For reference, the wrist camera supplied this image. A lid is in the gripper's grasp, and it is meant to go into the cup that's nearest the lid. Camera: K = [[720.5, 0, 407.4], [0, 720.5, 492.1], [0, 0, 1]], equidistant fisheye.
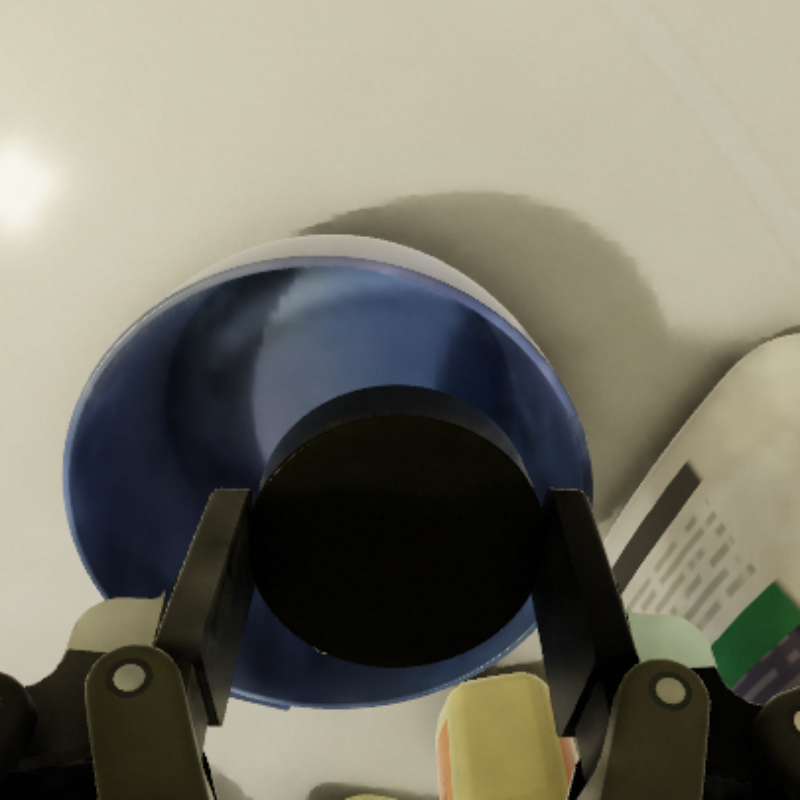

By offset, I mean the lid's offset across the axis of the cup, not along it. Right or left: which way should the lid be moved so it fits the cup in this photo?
left
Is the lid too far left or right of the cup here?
right
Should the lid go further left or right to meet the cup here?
left
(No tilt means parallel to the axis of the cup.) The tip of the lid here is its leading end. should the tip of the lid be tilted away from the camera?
no
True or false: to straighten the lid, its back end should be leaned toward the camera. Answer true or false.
false
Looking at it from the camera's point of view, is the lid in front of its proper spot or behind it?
front
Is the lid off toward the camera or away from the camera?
toward the camera
